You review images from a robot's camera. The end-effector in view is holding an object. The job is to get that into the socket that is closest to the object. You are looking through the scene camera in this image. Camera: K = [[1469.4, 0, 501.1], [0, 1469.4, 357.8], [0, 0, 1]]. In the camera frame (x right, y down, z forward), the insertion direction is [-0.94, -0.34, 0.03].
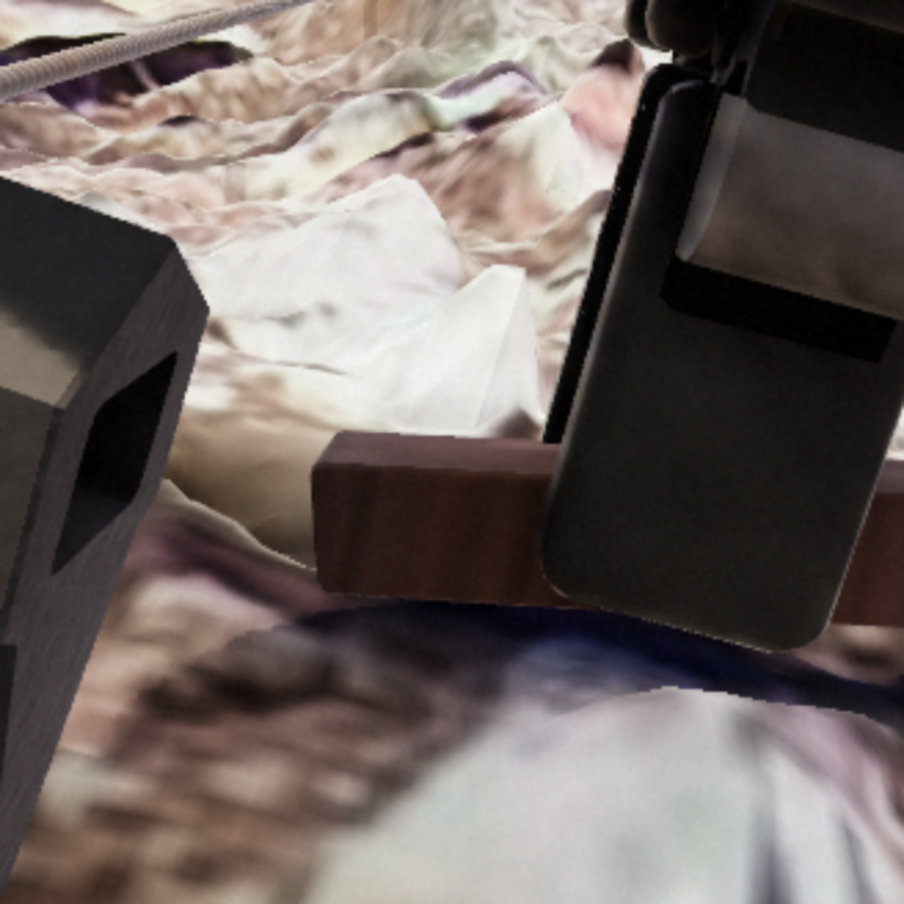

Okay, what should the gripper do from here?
Tilt the object's back end 17 deg toward the bottom of the picture and 5 deg away from the viewer, pivoting on its leading end. Twist it 7 deg anticlockwise, as seen from its back end. Shift the object 1.8 mm toward the bottom of the picture. Then slide it straight in.

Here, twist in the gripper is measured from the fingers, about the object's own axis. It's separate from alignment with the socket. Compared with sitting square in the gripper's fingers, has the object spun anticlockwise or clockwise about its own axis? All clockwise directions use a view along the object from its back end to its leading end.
clockwise

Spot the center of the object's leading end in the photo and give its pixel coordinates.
(318, 505)

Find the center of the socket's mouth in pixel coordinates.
(118, 457)

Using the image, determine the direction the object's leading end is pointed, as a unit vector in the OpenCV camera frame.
[-1.00, -0.04, 0.07]

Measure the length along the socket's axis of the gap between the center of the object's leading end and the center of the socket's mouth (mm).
16.5

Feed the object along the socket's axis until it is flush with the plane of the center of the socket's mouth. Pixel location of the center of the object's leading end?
(126, 436)

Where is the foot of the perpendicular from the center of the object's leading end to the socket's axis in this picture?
(310, 527)
